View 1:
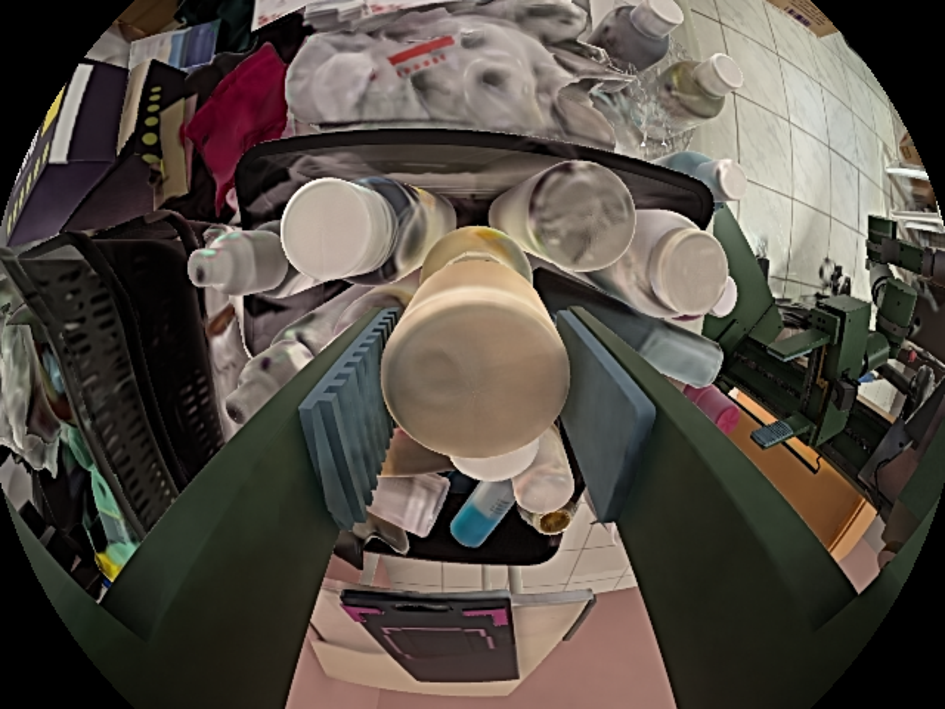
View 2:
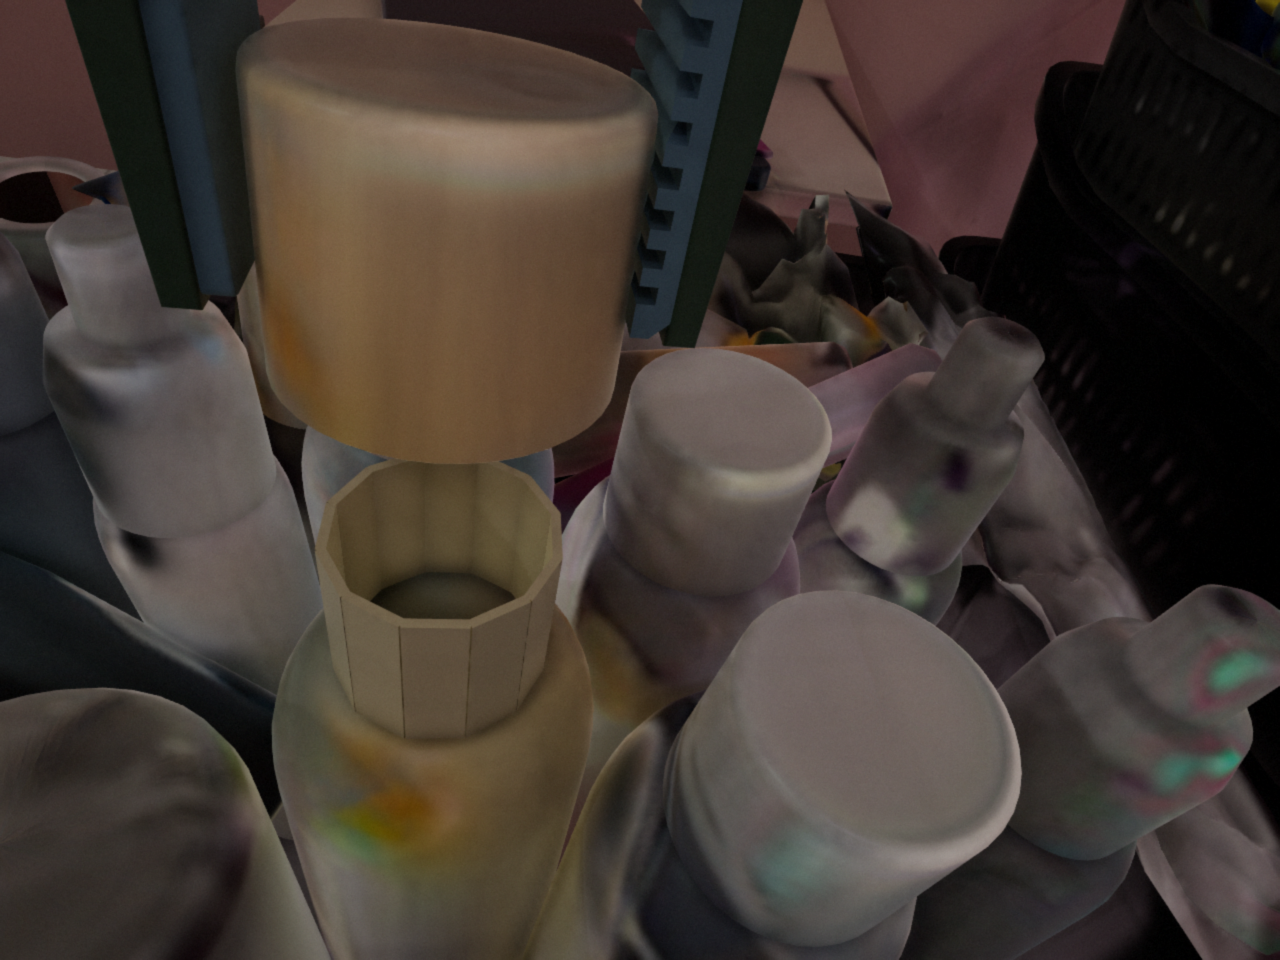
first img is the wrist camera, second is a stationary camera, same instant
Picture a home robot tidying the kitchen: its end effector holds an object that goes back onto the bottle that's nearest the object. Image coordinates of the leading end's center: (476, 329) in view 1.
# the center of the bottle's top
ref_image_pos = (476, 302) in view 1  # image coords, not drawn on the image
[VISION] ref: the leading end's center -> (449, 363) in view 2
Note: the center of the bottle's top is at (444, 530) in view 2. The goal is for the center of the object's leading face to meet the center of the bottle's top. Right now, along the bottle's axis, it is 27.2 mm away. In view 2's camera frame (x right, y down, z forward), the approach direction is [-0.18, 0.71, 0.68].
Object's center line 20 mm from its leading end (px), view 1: (477, 362)
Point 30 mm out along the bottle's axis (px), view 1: (477, 325)
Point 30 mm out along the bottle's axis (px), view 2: (447, 354)
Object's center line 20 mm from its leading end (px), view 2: (452, 196)
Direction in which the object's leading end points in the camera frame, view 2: [-0.17, 0.77, 0.61]
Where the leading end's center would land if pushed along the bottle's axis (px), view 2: (446, 518)
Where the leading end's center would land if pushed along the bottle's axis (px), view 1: (476, 308)
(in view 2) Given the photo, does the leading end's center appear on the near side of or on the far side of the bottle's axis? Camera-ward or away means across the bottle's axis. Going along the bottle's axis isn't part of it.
Far side
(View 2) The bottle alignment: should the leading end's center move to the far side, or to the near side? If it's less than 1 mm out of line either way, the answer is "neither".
Near side
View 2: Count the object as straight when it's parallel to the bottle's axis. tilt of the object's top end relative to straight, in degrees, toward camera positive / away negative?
-5°
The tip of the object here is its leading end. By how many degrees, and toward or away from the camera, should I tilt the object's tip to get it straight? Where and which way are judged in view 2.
5 degrees, away from the camera.
